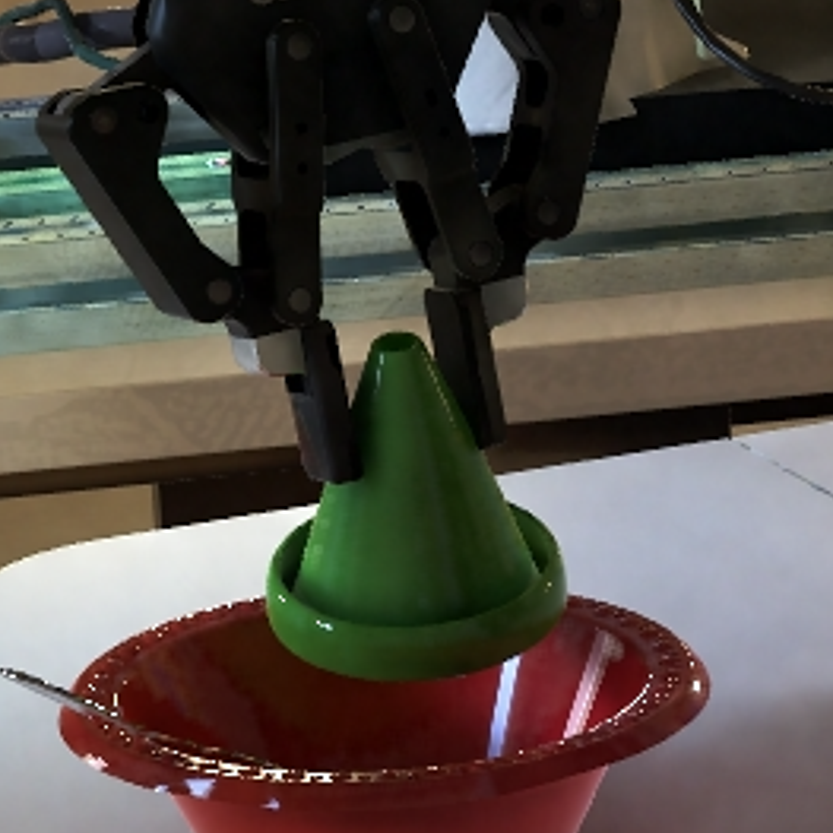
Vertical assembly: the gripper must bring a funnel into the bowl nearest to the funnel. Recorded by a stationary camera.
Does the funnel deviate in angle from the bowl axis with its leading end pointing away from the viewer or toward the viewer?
away
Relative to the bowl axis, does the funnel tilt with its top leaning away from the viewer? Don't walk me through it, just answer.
no
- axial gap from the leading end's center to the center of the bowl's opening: 12.0 mm
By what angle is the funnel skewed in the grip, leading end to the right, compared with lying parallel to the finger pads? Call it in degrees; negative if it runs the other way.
0
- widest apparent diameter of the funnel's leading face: 300 px
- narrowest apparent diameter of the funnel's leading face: 154 px
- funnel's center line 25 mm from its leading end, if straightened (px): [411, 503]
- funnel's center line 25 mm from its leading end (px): [411, 513]
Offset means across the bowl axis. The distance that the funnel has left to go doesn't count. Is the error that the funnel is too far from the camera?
Yes
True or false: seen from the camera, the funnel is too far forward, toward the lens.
False
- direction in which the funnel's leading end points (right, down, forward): [0.07, 0.88, 0.48]
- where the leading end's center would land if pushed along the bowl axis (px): [420, 654]
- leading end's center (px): [417, 605]
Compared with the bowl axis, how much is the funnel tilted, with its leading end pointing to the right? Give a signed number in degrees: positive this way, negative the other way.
1
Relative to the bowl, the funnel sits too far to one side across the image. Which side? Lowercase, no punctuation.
right
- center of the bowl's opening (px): [382, 675]
